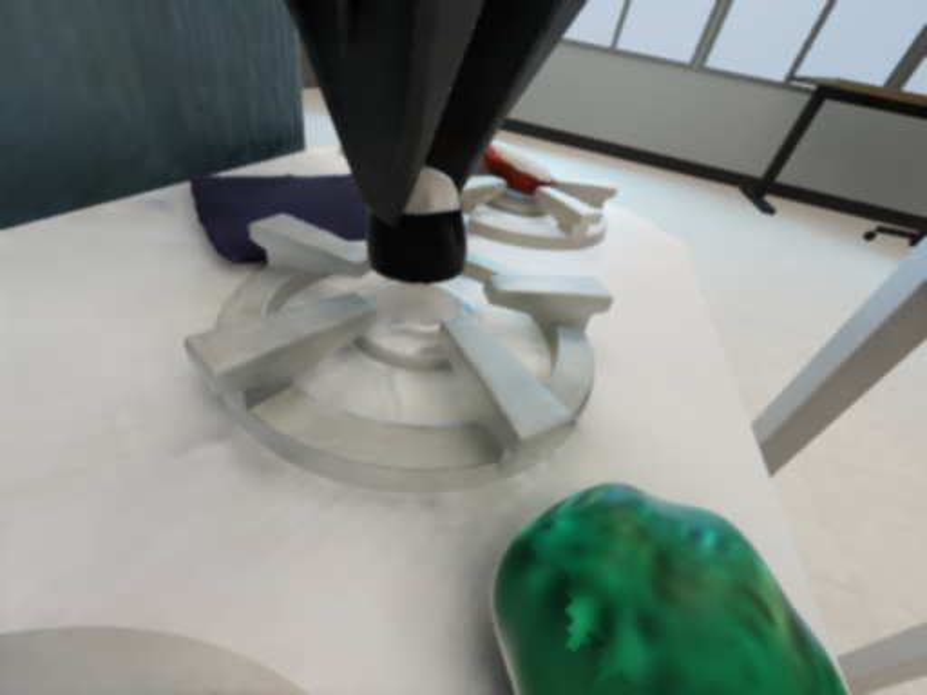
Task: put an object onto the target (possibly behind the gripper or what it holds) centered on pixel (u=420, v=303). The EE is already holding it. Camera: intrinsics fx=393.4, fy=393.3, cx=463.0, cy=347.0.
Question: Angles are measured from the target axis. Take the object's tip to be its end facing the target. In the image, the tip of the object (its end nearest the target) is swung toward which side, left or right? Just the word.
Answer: right

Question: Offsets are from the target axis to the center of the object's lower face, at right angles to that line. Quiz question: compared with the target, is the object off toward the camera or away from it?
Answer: Toward it

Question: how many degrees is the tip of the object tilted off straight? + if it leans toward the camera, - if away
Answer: +9°

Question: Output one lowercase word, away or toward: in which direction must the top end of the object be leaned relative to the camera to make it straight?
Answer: toward

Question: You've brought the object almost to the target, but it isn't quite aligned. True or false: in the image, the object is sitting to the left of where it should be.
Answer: True

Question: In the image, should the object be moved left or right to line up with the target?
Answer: Right
